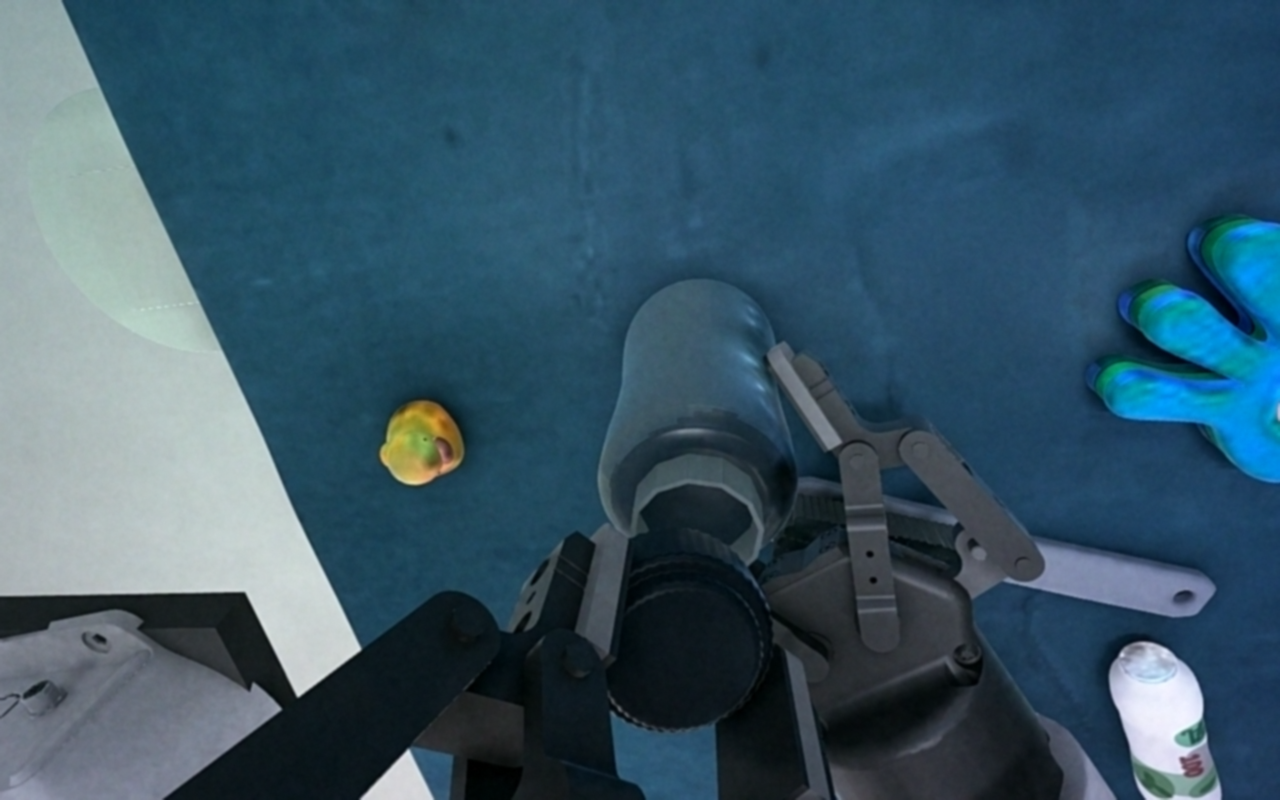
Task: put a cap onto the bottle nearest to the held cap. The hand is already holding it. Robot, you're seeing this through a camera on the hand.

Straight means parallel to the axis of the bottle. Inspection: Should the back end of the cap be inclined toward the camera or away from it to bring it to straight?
The back end should be inclined 17.8° away from the camera.
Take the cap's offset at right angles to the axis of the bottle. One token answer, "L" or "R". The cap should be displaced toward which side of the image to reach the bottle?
R
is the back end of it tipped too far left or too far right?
right
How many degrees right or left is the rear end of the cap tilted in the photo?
9.3° right.
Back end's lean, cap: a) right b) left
a
